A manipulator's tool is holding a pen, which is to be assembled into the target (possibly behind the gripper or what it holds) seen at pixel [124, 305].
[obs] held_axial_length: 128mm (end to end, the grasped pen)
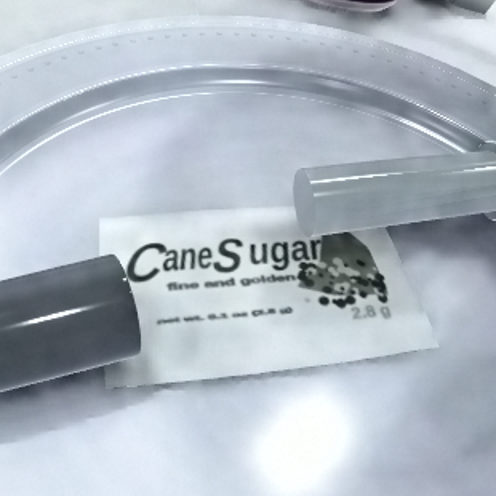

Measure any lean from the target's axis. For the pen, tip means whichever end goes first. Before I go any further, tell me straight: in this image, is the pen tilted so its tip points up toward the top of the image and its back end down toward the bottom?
Yes
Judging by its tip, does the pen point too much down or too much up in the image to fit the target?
up
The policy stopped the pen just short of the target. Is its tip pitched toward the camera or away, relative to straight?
Its tip is pitched away from the camera.
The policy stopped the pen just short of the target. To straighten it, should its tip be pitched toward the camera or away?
Its tip should be pitched toward the camera.
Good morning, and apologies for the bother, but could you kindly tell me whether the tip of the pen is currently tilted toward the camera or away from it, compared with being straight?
Away
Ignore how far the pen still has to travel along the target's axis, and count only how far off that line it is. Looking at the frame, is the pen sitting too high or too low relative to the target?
Too high
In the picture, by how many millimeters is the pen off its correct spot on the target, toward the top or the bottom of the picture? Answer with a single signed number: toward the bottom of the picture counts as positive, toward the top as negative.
-8.6 mm
